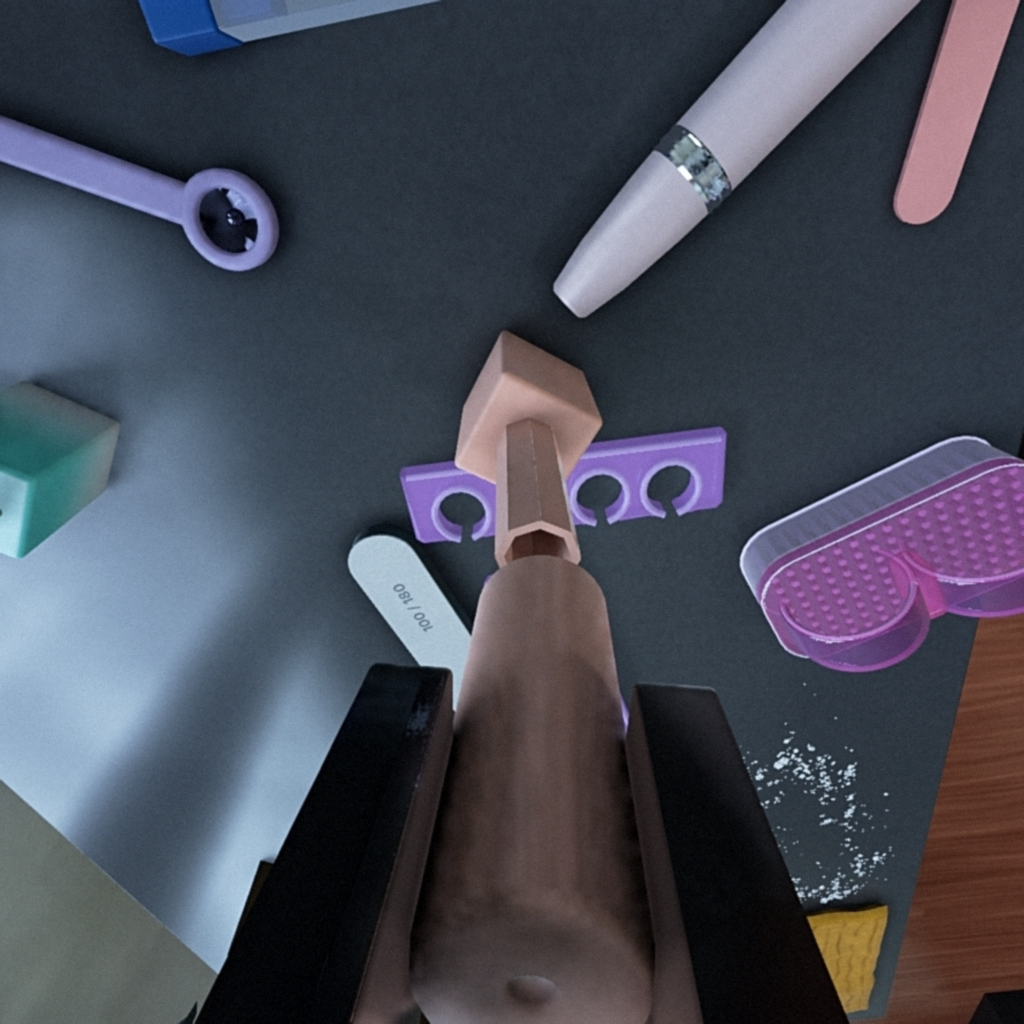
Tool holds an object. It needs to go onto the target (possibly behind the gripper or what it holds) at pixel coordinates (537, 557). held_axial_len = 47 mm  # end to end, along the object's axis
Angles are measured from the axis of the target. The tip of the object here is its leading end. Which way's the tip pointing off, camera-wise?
Away from the camera.
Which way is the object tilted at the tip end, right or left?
Right
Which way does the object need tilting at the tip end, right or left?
Left
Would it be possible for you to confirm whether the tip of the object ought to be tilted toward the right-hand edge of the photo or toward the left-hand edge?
It ought to be tilted toward the left-hand edge.
